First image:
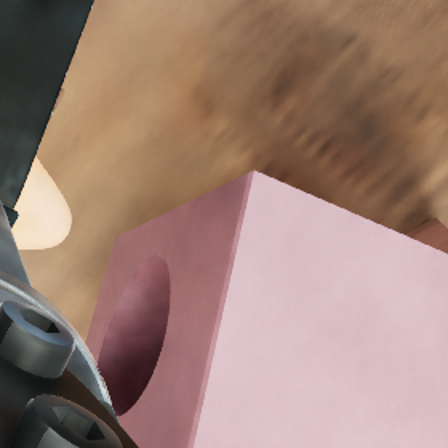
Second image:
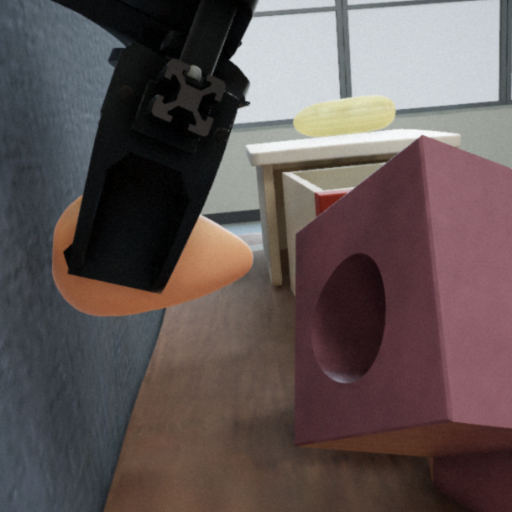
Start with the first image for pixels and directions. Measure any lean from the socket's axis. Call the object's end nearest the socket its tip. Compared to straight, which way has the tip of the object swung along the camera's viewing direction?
Toward the camera
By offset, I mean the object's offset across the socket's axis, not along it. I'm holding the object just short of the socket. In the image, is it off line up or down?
up
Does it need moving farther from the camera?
Yes.
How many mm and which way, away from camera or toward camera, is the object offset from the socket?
13.2 mm toward the camera.
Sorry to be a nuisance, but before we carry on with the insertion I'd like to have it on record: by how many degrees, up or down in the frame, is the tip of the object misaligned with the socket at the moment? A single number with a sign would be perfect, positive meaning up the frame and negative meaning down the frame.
-6°
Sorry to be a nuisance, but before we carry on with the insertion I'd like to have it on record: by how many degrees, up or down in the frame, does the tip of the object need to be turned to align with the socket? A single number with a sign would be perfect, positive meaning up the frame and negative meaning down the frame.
+6°
